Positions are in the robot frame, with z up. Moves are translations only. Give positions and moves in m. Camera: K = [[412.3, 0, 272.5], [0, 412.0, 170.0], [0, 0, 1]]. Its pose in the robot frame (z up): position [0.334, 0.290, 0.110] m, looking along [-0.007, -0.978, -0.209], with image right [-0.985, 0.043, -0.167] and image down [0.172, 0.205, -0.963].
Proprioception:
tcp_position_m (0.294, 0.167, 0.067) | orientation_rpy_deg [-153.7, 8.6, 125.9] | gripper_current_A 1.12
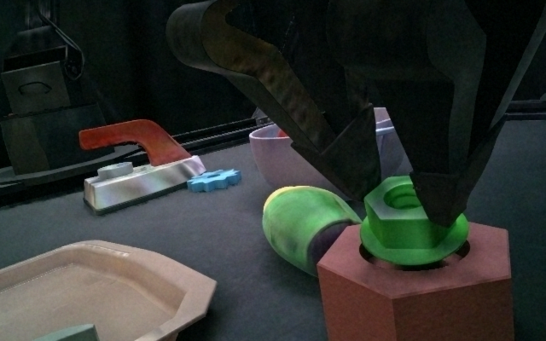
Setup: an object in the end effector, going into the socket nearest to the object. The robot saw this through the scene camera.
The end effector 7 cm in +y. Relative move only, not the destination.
(0.000, 0.070, 0.000)
